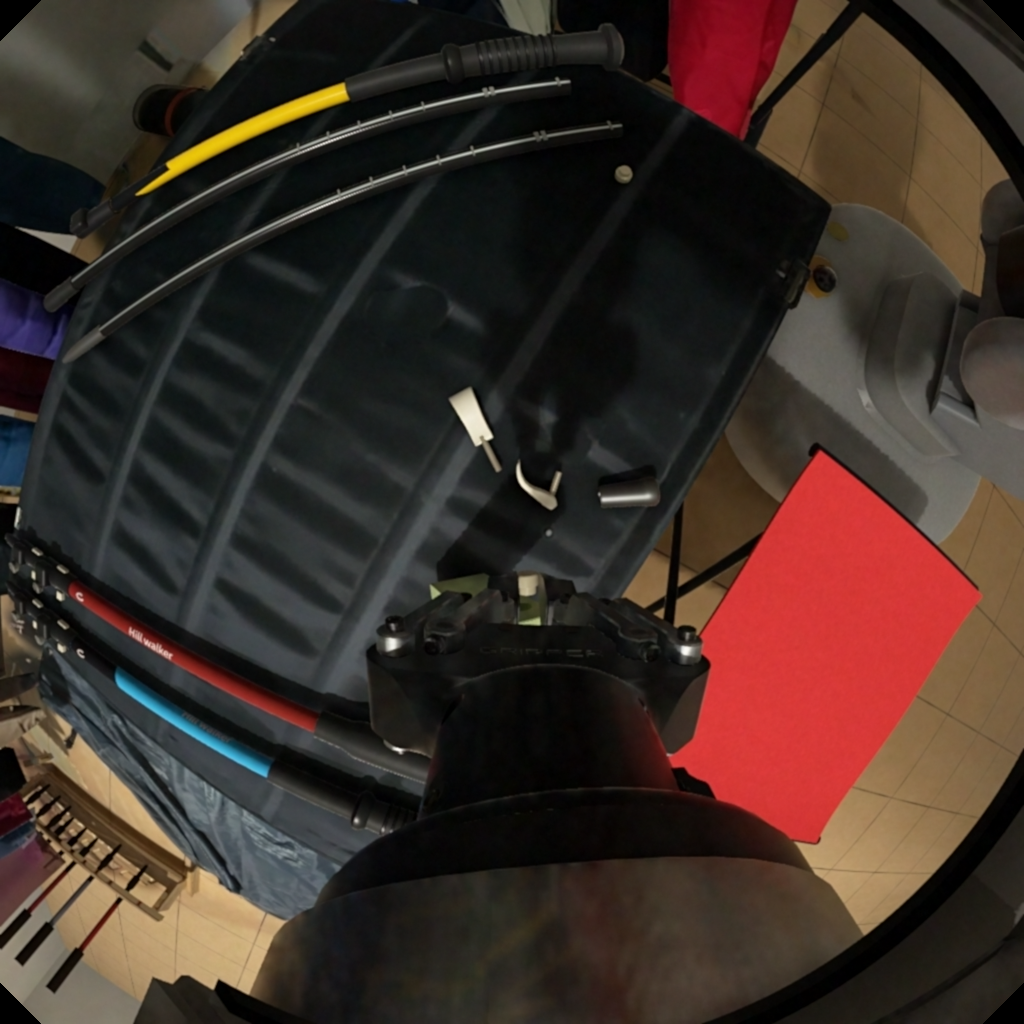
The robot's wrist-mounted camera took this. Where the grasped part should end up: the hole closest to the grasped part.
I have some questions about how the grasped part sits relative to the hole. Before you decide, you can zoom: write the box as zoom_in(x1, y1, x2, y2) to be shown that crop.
zoom_in(480, 540, 580, 640)
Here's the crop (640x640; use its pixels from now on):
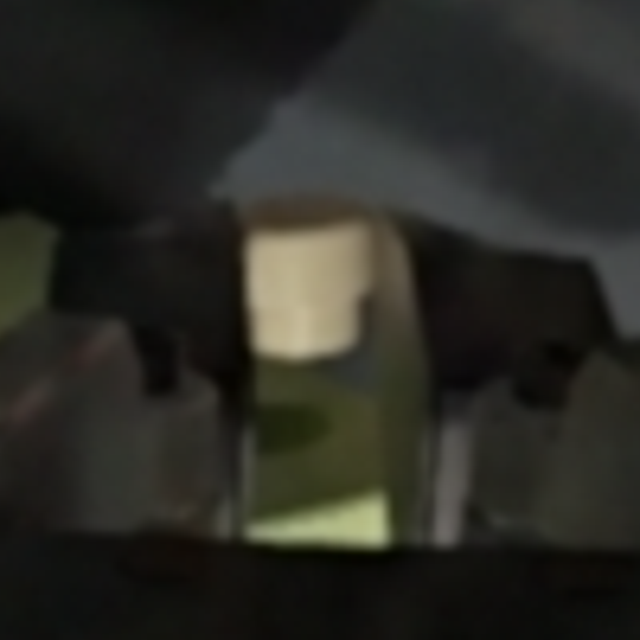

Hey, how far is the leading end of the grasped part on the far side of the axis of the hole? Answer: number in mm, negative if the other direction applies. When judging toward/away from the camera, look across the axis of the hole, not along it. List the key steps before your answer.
Leading end at [306, 338], hole at [253, 430]
Gap along the axis ≈ 10.3 mm
Pushed straight in, it lands at [317, 464]
Its miss has a component of 40.0 px to the near side
Scale that way ≈ 4.16 px/mm
Offset = 40.0 / 4.16 = 9.6 mm
So: -9.6

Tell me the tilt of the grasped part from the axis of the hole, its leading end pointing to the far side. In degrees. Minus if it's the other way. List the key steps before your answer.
If it were straight, the grasped part would be seen about 73° from end-on
It's seen about 72° from end-on
Its back end leans 73 - 72 = 1° to the near side, so its leading end points to the far side
So: 1

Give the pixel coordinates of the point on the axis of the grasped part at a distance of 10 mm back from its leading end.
[296, 213]

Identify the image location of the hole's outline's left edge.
[169, 437]

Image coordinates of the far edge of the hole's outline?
[252, 403]

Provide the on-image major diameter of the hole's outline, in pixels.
167

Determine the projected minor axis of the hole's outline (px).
53

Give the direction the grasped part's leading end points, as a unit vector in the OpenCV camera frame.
[0.08, 0.99, 0.15]

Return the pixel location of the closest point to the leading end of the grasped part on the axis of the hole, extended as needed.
[242, 308]

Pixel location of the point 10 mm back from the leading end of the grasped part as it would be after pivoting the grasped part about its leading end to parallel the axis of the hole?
[295, 212]
